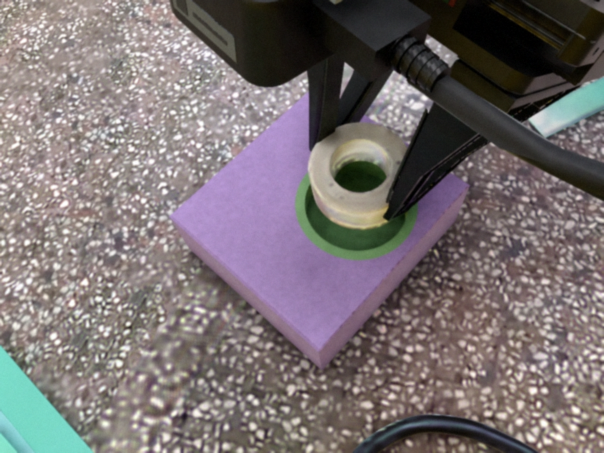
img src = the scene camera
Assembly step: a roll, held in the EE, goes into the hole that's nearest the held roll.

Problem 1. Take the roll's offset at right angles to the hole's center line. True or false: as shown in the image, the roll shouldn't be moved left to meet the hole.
False
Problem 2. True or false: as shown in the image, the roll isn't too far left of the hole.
True
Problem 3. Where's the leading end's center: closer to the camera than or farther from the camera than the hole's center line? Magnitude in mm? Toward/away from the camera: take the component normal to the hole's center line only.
farther, 7.0 mm
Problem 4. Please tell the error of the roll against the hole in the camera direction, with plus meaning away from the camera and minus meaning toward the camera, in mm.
+7.0 mm
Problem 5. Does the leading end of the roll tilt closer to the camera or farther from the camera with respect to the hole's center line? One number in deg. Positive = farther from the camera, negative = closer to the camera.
3
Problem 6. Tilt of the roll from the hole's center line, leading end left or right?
right
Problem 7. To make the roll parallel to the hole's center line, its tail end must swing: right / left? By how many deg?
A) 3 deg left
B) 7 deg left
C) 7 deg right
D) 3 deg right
D
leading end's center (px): (360, 185)
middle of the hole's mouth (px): (355, 203)
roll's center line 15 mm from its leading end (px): (359, 168)
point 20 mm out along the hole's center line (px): (356, 179)
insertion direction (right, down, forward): [0.07, 0.44, 0.89]
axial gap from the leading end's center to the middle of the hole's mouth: 3.1 mm
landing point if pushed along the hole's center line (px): (360, 189)
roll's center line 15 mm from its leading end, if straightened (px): (361, 166)
